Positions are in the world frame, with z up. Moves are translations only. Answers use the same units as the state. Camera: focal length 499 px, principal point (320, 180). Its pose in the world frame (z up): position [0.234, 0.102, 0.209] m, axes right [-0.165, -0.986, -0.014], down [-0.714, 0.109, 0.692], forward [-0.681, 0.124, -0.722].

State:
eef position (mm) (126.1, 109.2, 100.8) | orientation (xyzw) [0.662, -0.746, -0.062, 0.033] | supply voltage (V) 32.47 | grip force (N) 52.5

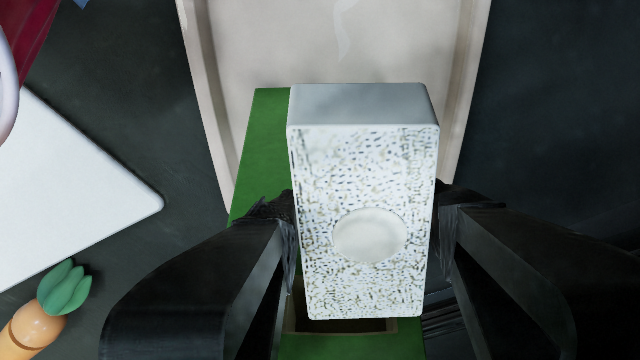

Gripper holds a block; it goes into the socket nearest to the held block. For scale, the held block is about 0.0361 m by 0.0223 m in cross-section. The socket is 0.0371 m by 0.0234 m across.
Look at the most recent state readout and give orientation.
[0.662, -0.746, -0.062, 0.033]
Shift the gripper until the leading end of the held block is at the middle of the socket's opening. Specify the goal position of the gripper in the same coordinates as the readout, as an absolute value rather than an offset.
(114.0, 118.9, 96.8)
